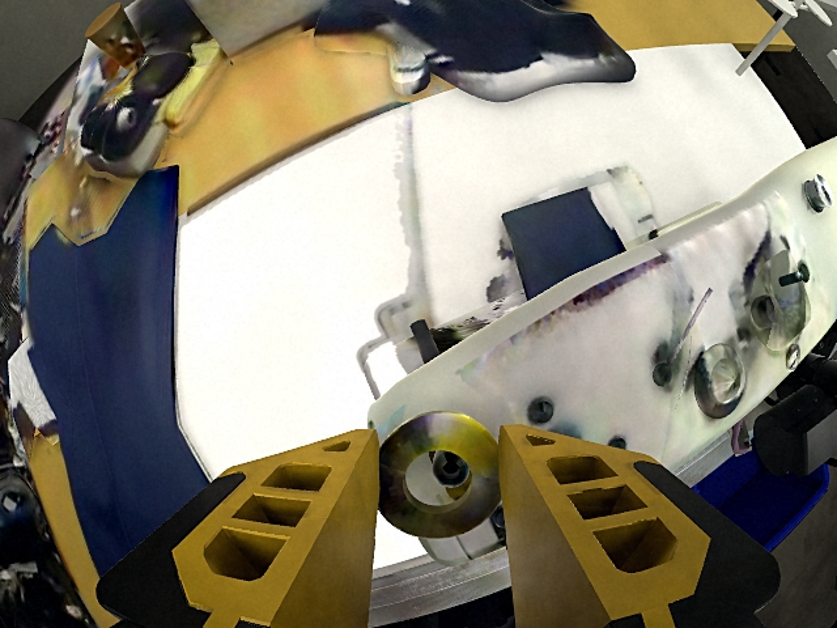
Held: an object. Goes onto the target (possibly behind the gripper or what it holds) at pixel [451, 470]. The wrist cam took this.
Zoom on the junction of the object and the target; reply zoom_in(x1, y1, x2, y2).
zoom_in(340, 370, 560, 590)
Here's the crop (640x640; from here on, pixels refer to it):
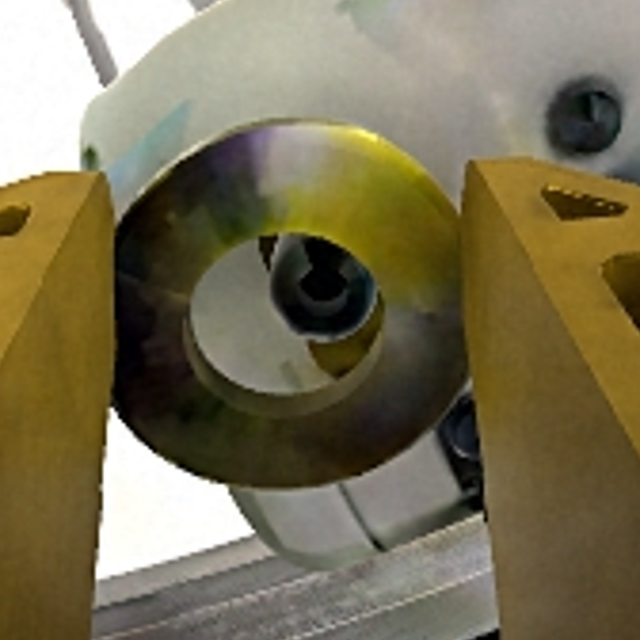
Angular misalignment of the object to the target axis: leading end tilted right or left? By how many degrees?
0 deg
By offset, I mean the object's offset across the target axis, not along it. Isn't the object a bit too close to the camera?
Yes
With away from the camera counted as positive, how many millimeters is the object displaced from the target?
-1.8 mm
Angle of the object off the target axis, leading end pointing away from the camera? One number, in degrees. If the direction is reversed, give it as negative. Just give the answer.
-5
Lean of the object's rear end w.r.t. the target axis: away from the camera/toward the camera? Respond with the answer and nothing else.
Away
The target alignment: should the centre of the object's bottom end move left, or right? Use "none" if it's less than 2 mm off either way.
Right
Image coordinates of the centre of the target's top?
[324, 291]
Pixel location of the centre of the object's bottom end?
[282, 305]
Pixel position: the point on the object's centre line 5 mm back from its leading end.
[281, 325]
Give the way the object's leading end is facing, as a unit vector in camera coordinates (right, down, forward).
[0.05, 0.06, 1.00]
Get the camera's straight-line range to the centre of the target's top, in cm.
11.6 cm
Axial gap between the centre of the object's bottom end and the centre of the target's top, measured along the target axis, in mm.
11.4 mm
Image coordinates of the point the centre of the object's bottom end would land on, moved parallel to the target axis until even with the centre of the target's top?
[284, 275]
